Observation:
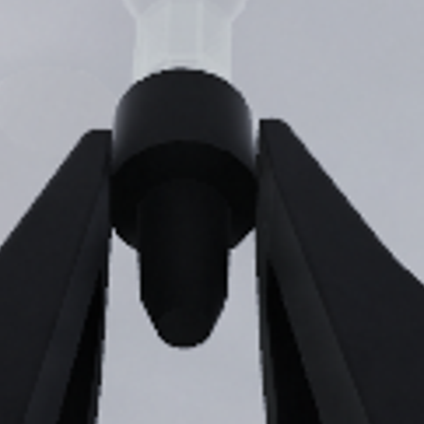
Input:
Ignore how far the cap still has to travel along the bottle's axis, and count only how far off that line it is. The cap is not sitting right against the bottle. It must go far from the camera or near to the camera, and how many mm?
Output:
Near to the camera, by 2 mm.

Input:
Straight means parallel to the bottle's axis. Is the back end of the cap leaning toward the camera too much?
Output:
Yes

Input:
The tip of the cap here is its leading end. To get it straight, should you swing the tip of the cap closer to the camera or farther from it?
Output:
closer

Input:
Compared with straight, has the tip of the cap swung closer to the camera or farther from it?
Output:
farther
